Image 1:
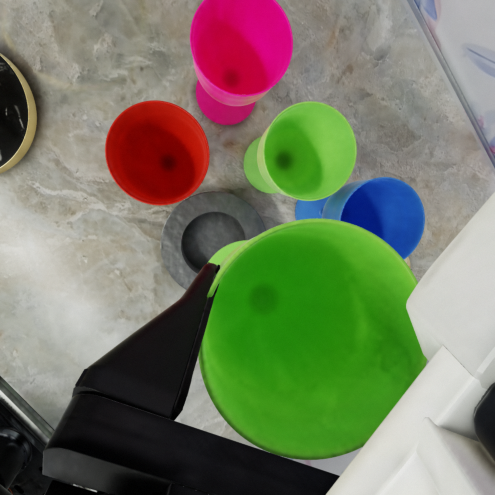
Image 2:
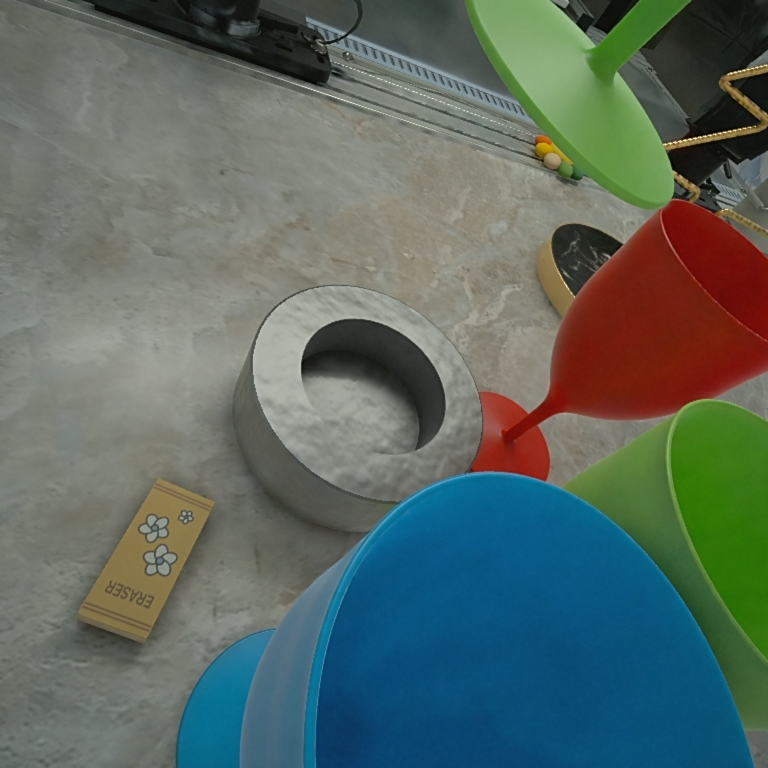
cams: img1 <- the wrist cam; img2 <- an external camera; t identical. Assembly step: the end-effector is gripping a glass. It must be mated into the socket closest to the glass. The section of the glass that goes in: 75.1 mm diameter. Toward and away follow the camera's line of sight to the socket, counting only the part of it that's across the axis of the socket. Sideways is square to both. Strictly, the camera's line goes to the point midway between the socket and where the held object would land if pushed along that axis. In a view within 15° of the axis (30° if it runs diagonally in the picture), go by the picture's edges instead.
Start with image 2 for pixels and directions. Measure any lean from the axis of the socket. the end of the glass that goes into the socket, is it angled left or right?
left
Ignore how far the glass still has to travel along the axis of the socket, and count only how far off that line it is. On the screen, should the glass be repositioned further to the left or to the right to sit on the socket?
It should be repositioned further to the right.
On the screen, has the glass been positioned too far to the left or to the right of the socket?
It has been positioned too far to the left.
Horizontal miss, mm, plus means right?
-7.2 mm
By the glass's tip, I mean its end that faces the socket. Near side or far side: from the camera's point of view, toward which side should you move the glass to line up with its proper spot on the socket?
Far side
